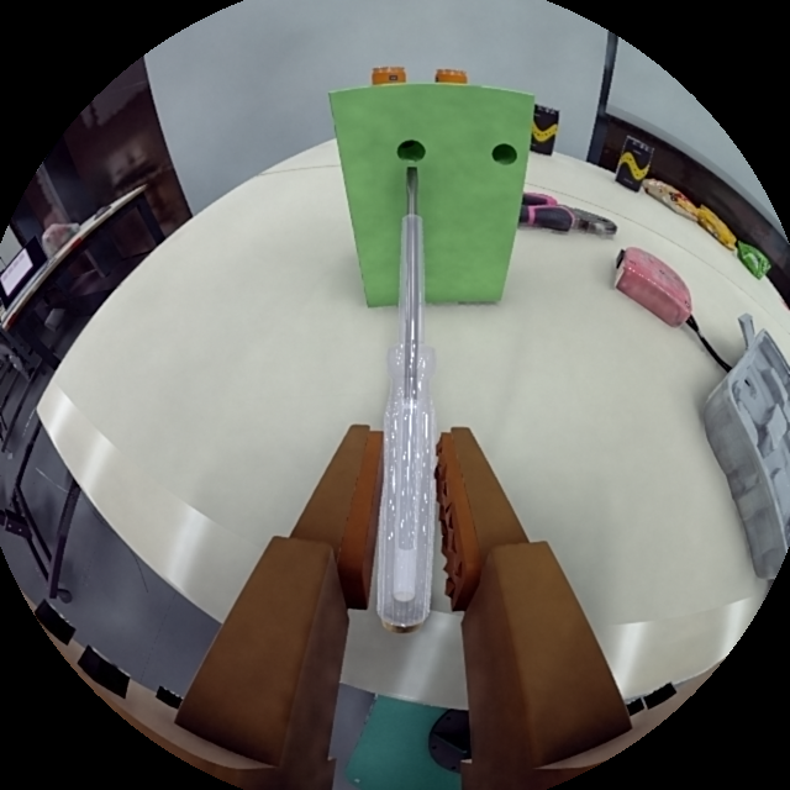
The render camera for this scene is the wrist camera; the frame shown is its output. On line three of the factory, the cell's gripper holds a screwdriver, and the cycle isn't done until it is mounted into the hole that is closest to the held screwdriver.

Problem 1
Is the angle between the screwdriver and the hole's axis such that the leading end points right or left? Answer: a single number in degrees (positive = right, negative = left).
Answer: +4
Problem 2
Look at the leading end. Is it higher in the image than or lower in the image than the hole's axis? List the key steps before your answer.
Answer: Leading end at x=412, y=167, hole at x=411, y=151
Gap along the axis ≈ 1.7 mm
Pushed straight in, it lands at x=411, y=165
Its miss has a component of 14.2 px down in the image
Scale that way ≈ 2.81 px/mm
Offset = 14.2 / 2.81 = 5.1 mm
Answer: lower
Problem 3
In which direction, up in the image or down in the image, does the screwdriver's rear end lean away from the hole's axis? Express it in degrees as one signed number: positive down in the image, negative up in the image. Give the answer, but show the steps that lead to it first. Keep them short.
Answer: Leading end at x=412, y=167
50 mm back along its center line: x=411, y=308
If it were straight, that would be at x=437, y=234
The difference has a component of 88.9 px down in the image
At about 3.87 px/mm, that's 88.9 / 3.87 = 23.0 mm
Its rear end leans asin(23.0 / 50) = 27° that way, so its leading end points up in the image
Answer: +27
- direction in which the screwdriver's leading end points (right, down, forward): [0.02, -1.00, 0.07]
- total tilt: 28 deg
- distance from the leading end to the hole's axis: 5.0 mm
